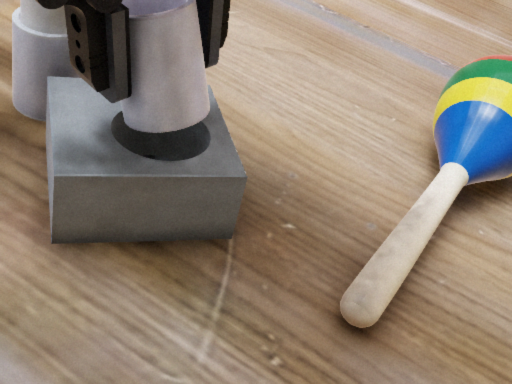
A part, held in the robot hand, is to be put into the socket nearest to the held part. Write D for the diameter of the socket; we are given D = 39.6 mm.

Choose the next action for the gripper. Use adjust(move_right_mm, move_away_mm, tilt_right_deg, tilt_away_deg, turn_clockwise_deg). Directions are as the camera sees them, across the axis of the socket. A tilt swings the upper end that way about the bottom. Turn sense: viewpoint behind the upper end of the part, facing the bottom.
adjust(-1.2, -1.8, 17, -7, 0)
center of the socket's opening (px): (161, 131)
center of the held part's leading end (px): (167, 113)
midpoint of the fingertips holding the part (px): (152, 59)
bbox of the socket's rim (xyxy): [110, 104, 210, 160]
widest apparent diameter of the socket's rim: 101 px
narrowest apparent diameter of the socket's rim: 55 px
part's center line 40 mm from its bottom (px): (150, 13)
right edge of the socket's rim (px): (210, 139)
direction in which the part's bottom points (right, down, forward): [0.09, 0.85, 0.52]
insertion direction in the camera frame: [-0.21, 0.77, 0.60]
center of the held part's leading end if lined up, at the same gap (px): (163, 115)
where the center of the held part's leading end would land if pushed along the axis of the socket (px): (165, 129)
